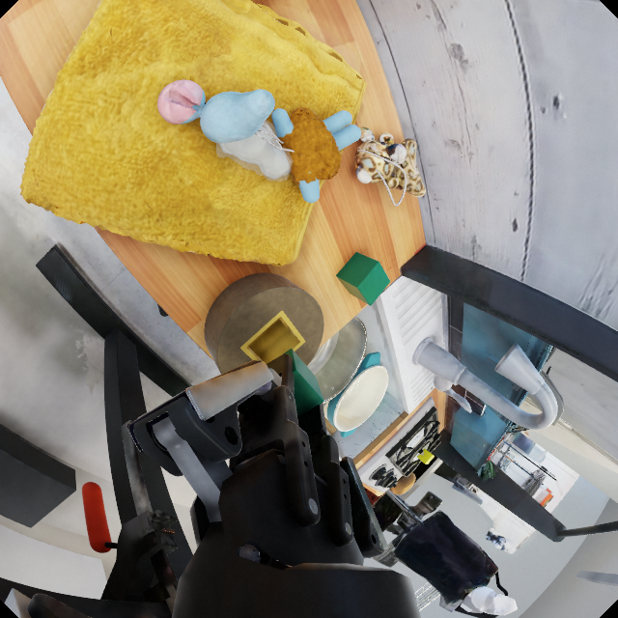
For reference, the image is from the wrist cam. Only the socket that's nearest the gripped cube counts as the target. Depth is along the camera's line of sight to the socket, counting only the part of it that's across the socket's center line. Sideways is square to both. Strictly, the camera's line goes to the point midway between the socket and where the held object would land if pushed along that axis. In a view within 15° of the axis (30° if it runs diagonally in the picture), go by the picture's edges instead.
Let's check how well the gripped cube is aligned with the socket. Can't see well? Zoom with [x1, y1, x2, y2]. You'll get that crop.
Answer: [230, 290, 360, 420]
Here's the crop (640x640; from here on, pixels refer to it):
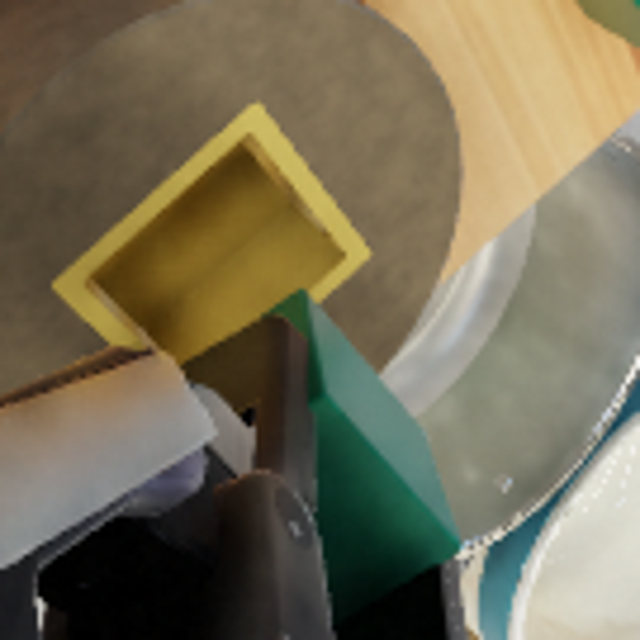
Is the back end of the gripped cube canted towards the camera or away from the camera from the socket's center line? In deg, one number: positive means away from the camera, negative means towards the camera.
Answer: -23
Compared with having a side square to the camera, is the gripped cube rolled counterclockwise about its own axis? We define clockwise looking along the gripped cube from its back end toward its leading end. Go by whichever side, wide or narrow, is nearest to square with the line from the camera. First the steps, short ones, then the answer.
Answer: Across its leading end, its midline runs from (196, 475) to (366, 360)
Square to the camera, that would run from (174, 433) to (385, 403)
So it's rolled about 30° counterclockwise
So: yes
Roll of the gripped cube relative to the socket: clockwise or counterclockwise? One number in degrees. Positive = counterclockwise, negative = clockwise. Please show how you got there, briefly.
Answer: Across its leading end, its midline runs from (196, 475) to (366, 360)
Matched to the socket, that would run from (194, 473) to (368, 362)
So it's rolled about 2° counterclockwise
So: +2
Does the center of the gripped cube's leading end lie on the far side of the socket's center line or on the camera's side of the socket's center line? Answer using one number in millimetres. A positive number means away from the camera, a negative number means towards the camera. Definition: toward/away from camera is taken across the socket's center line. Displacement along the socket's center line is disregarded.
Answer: +6.5
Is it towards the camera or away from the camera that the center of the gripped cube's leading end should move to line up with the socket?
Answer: towards
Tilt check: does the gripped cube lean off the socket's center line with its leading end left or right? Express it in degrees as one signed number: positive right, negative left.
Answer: +15
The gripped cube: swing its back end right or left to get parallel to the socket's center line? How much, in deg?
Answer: 15 degrees right
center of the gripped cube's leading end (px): (280, 419)
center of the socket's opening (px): (221, 269)
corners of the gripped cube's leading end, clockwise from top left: (129, 404), (302, 284), (426, 431), (260, 541)
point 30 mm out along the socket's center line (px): (328, 383)
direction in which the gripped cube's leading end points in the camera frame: [-0.14, -0.30, 0.94]
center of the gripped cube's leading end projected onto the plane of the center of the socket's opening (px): (202, 329)
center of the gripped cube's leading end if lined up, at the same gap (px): (302, 356)
